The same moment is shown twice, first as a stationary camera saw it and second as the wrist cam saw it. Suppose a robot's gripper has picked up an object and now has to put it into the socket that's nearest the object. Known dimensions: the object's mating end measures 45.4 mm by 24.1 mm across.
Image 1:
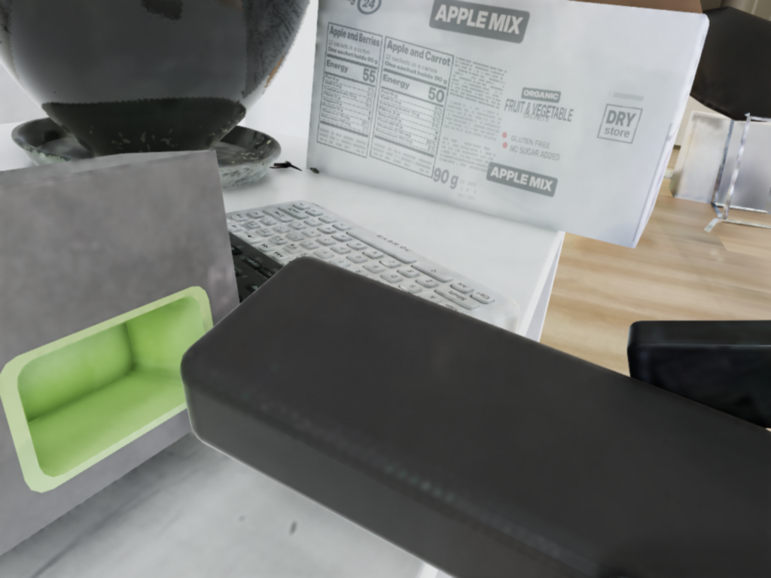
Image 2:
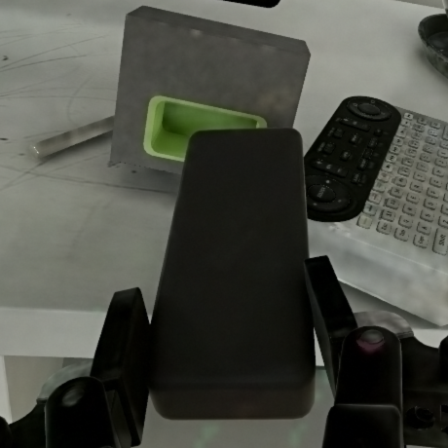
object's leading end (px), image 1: (243, 335)
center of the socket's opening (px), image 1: (129, 377)
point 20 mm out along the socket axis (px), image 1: (196, 392)
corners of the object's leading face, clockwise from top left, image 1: (171, 354), (294, 251), (297, 320), (187, 428)
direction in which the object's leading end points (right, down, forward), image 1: [-0.88, -0.34, 0.34]
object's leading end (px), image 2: (247, 148)
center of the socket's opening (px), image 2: (204, 136)
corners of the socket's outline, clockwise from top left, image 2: (157, 98), (261, 120), (249, 171), (149, 151)
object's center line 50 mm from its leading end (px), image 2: (241, 237)
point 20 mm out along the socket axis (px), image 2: (199, 152)
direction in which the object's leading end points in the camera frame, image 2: [0.03, -0.66, 0.75]
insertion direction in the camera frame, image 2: [0.01, -0.41, 0.91]
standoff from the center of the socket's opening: 17.1 mm
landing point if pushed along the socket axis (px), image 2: (248, 134)
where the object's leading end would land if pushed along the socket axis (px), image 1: (189, 327)

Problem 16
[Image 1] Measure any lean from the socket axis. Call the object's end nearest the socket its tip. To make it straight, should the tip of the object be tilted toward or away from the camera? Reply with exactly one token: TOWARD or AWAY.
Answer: AWAY

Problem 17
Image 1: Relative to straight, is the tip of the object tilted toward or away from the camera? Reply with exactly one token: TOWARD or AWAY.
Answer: TOWARD

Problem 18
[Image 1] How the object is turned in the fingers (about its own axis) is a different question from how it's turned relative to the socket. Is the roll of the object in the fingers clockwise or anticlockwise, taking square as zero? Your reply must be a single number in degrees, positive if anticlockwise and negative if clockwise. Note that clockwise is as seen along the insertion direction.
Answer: -3.1

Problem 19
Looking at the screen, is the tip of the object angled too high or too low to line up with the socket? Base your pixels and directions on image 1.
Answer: Too high

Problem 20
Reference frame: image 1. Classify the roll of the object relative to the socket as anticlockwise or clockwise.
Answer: anticlockwise

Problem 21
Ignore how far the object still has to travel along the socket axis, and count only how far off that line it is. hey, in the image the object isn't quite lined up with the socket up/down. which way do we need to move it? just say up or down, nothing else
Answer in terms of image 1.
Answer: down

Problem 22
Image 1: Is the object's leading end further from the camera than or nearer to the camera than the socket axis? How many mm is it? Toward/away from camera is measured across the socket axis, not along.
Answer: further, 13.7 mm

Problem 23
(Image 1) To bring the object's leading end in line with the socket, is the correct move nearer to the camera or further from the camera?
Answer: nearer

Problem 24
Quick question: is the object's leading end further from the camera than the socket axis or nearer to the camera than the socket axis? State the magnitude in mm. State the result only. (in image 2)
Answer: nearer, 4.6 mm
